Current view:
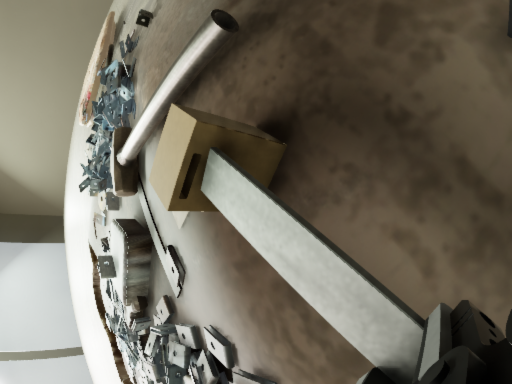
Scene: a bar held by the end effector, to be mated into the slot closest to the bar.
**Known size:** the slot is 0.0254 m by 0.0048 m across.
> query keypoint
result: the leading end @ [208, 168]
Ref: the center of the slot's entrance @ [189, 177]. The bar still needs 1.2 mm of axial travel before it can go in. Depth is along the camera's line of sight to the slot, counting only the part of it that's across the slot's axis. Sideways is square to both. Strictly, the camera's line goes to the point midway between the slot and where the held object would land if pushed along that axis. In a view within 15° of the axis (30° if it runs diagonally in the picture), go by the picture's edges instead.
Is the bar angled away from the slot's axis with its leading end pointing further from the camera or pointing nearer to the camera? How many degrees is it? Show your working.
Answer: Leading end at [208, 168]
50 mm back along its center line: [273, 231]
If it were straight, that would be at [270, 228]
The difference has a component of 4.3 px further from the camera
At about 1.36 px/mm, that's 4.3 / 1.36 = 3.2 mm
Its rear end leans asin(3.2 / 50) = 4° that way, so its leading end points nearer to the camera
So: Nearer, 4°

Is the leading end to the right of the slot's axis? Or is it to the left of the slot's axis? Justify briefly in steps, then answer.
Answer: Leading end at [208, 168], slot at [189, 177]
Gap along the axis ≈ 1.2 mm
Pushed straight in, it lands at [206, 167]
Its miss has a component of 18.8 px to the right
Scale that way ≈ 2.0 px/mm
Offset = 18.8 / 2.0 = 9.4 mm
So: Right

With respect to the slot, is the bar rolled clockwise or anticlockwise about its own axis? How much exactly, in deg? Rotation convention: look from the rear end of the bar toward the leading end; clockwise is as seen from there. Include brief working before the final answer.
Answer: Across its leading end, its midline runs from [203, 189] to [213, 146]
Matched to the slot, that would run from [200, 189] to [216, 146]
So it's rolled about 10° anticlockwise
So: Anticlockwise, 10°
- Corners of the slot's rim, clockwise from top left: [193, 152], [202, 154], [186, 199], [178, 198]
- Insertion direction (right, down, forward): [-0.59, -0.50, 0.63]
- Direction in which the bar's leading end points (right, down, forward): [-0.61, -0.53, 0.58]
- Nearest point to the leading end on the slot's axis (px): [190, 178]
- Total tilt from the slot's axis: 4°
